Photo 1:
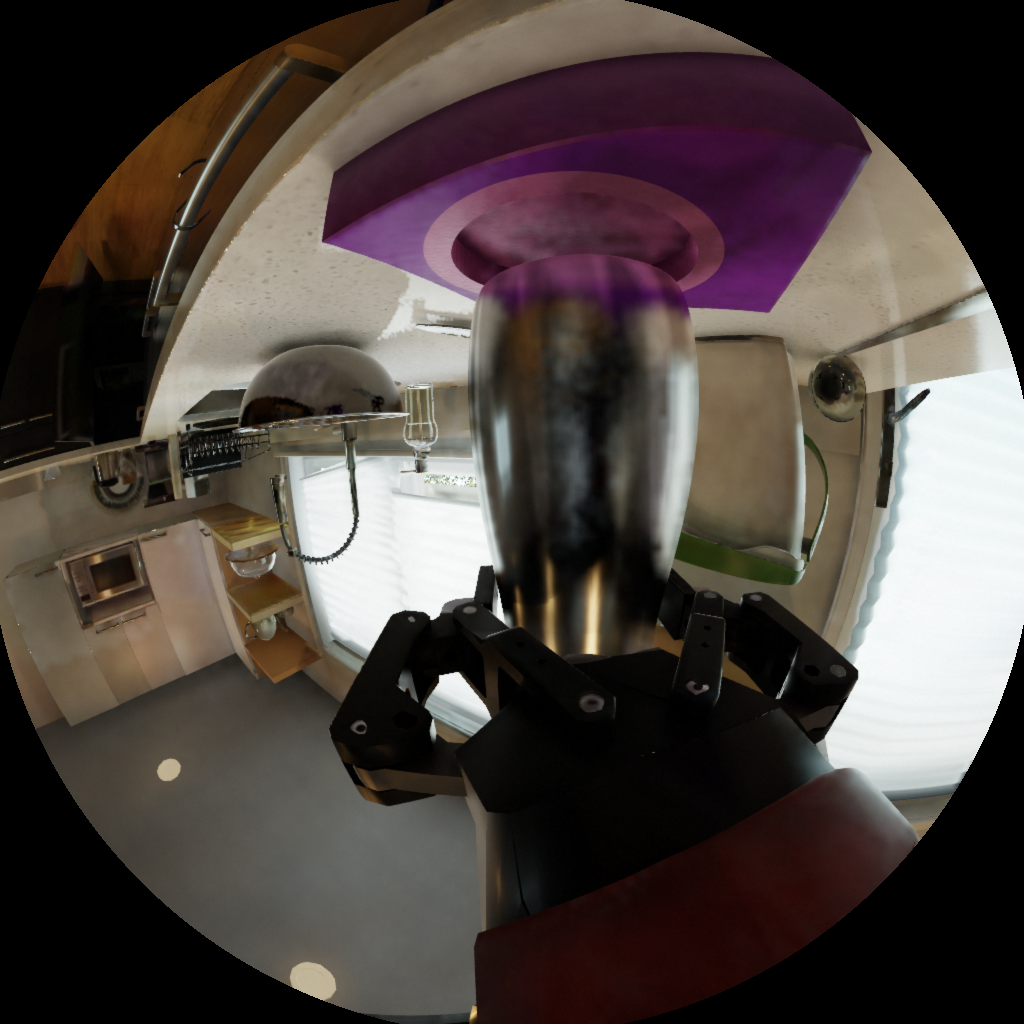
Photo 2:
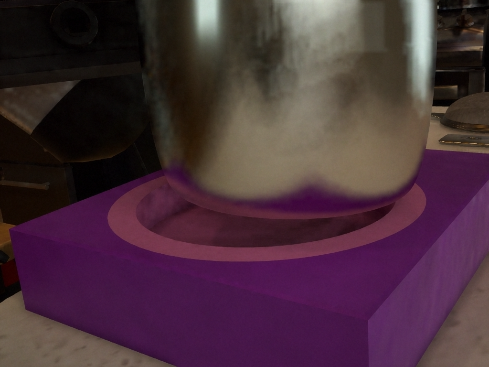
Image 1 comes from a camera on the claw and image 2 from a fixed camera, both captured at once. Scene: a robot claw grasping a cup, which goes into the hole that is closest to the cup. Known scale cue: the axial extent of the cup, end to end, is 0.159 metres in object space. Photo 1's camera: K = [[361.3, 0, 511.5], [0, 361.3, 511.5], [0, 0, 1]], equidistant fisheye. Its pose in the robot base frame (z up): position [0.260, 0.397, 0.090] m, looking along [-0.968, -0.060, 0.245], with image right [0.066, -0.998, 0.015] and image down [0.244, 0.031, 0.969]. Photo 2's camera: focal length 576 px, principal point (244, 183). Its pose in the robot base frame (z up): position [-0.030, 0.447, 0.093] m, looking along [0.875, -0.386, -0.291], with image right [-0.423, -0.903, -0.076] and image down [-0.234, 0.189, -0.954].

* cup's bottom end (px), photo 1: (580, 292)
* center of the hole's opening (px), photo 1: (576, 260)
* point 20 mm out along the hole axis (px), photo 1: (579, 310)
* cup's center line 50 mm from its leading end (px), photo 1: (587, 418)
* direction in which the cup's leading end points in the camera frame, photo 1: [-0.05, -0.96, -0.27]
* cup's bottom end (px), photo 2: (289, 179)
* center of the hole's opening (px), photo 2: (263, 196)
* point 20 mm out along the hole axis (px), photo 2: (259, 139)
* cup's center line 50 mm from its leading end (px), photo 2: (288, 19)
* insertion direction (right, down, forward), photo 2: [0.08, 0.95, 0.29]
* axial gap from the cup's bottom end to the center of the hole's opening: 8.1 mm
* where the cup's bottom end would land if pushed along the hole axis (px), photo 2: (290, 203)
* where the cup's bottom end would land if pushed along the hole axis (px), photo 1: (579, 273)
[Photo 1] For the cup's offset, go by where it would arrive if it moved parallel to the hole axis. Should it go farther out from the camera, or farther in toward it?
Farther in toward the camera, 12.3 mm.
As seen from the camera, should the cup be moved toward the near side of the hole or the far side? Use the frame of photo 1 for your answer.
near
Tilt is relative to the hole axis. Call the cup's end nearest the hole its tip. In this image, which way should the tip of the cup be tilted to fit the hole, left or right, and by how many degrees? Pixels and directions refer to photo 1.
Right, 2 degrees
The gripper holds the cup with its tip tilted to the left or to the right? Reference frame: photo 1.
The tip is tilted to the left.
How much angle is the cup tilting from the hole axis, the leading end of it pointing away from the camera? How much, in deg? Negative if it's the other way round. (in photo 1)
-2
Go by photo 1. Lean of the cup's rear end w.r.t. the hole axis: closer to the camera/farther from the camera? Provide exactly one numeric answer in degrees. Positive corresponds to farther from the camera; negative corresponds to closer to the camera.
2
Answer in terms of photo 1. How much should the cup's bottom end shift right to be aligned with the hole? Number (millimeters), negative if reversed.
-0.8
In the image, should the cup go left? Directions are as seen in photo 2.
Yes
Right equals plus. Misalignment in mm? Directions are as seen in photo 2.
8.8 mm
